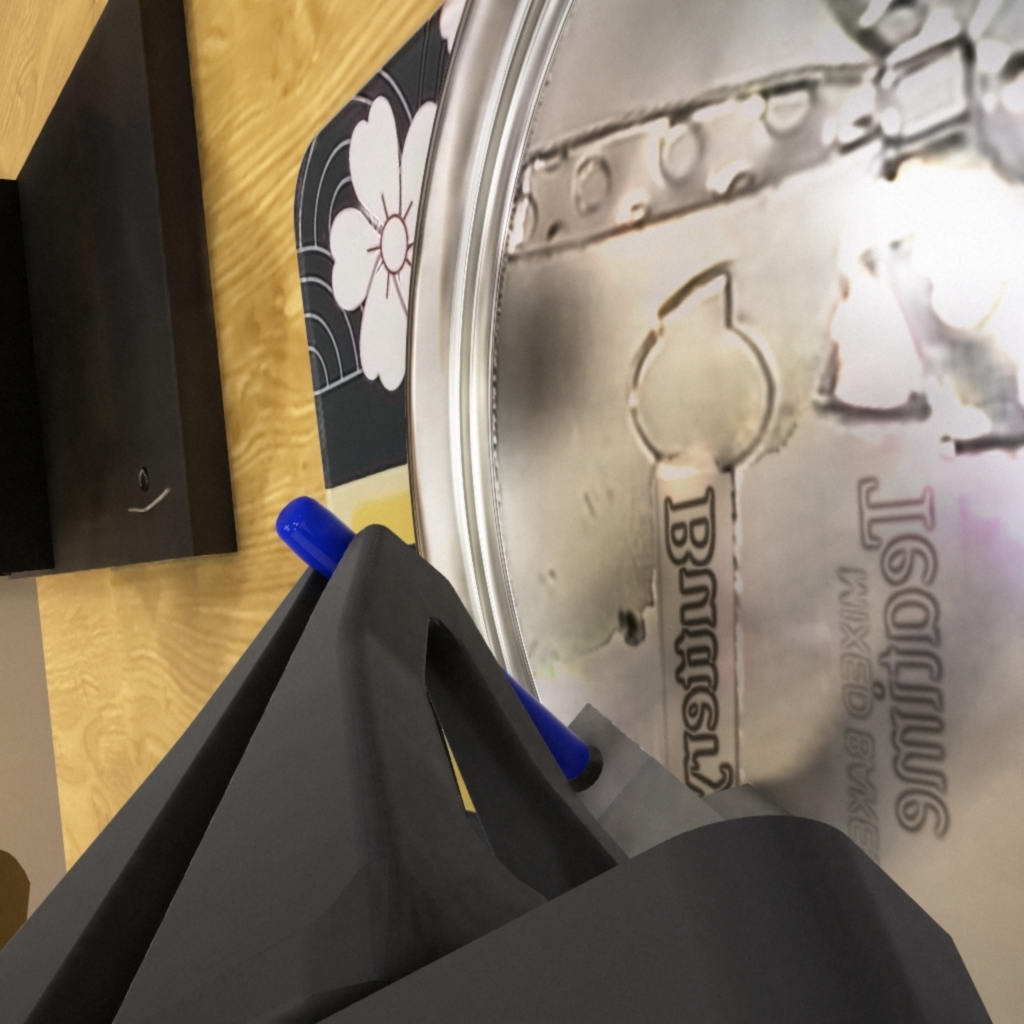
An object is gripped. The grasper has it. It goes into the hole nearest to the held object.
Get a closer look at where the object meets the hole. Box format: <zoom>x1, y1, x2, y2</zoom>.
<zoom>530, 710, 630, 810</zoom>
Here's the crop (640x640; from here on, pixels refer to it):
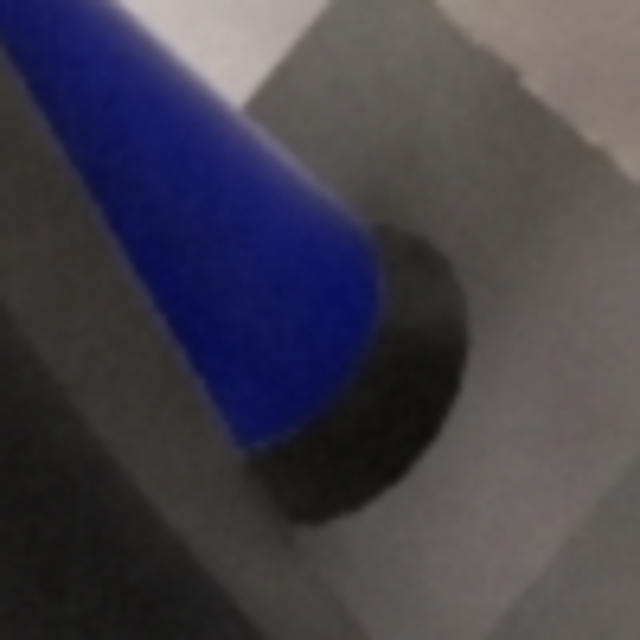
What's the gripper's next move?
Tilt the object's tail end 2° down in the image and 4° toward the camera, pivoting on its leading end. Then slide it straight in.
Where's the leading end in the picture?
(273, 332)
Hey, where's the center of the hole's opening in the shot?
(331, 373)
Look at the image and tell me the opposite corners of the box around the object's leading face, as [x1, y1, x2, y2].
[157, 206, 390, 461]
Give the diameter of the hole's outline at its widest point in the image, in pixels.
333 px
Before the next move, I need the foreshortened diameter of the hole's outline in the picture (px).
241 px
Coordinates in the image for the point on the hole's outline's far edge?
(237, 299)
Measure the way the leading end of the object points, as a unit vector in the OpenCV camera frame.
[0.60, 0.62, 0.51]
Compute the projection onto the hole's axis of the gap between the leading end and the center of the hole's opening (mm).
1.8 mm
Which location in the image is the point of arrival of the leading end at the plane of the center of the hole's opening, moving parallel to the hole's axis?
(319, 370)
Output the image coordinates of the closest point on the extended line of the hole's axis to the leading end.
(284, 336)
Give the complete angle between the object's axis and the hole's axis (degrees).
5°
